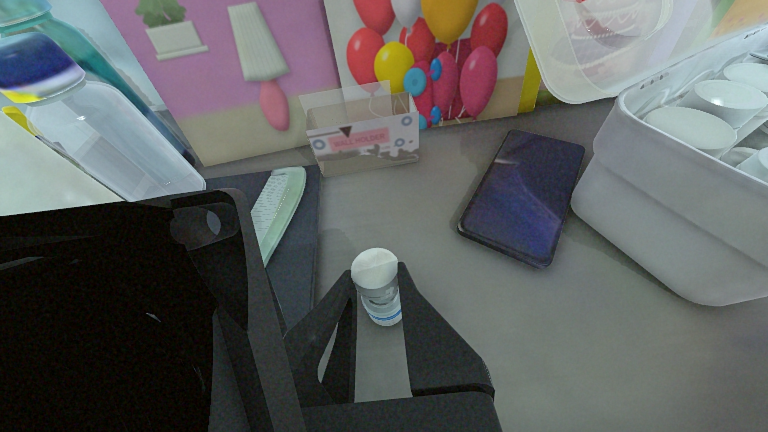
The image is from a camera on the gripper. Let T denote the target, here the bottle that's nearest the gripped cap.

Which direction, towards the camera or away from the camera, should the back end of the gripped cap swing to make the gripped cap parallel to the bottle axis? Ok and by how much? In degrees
Towards, 10°

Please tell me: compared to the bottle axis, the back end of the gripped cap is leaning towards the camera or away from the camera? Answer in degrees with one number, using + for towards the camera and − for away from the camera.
-10

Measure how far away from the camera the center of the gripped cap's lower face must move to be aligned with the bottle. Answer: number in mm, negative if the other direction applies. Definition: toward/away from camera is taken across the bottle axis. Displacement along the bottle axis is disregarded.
-0.2

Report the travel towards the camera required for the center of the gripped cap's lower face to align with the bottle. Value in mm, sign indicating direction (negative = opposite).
0.2

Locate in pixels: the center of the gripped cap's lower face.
[377, 278]

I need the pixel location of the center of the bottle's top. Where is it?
[381, 288]

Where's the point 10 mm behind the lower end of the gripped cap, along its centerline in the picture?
[374, 268]

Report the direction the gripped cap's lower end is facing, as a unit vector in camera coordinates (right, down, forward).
[0.15, 0.70, 0.70]

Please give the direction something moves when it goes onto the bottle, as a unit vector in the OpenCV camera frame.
[0.11, 0.58, 0.81]

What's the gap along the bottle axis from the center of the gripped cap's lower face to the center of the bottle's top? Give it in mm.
16.5 mm

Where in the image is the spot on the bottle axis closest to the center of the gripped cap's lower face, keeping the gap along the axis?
[377, 278]

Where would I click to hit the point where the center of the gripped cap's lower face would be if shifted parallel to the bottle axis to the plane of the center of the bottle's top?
[381, 288]

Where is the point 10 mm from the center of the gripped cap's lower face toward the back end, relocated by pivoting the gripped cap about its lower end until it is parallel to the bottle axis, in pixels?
[375, 271]

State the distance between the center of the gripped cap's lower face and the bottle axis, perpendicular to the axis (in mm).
0.2 mm
